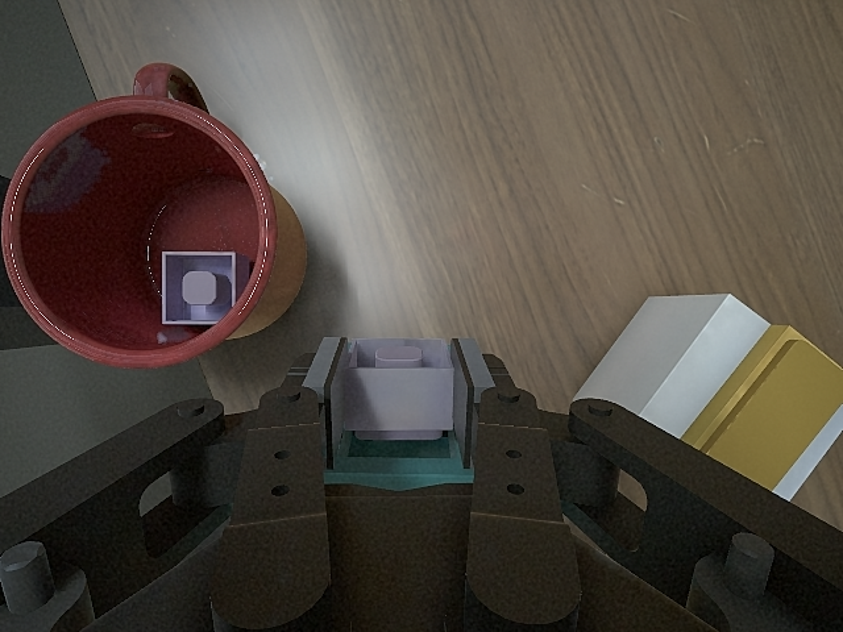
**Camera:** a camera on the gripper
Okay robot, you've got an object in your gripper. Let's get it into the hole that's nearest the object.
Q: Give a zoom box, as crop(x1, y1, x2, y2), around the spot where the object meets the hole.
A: crop(270, 300, 520, 550)
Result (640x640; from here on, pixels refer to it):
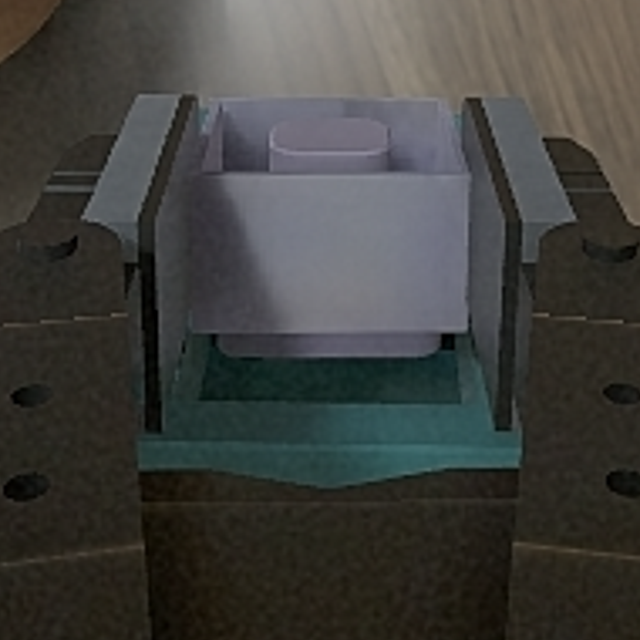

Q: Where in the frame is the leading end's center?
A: (329, 310)

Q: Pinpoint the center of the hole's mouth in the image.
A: (331, 323)

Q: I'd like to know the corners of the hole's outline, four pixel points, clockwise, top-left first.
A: (208, 256), (460, 261), (480, 405), (171, 400)

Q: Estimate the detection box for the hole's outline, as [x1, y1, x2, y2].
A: [171, 256, 480, 405]

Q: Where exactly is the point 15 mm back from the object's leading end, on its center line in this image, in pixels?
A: (330, 199)

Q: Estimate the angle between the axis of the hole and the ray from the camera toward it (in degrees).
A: 60

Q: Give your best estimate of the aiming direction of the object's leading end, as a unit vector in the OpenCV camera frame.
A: [-0.02, 0.97, 0.23]

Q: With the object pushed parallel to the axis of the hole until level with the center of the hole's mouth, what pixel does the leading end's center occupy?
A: (329, 325)

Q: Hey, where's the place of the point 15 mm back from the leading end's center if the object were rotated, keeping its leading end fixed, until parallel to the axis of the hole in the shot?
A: (331, 203)

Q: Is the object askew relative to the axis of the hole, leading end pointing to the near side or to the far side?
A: Near side

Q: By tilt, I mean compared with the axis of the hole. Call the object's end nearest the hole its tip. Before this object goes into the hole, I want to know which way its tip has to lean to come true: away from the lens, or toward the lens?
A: Away from the lens

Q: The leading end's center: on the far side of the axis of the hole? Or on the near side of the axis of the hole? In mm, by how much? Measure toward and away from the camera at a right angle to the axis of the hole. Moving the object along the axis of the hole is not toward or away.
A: 0.4 mm to the near side

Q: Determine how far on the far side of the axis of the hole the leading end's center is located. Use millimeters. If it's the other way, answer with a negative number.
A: -0.4
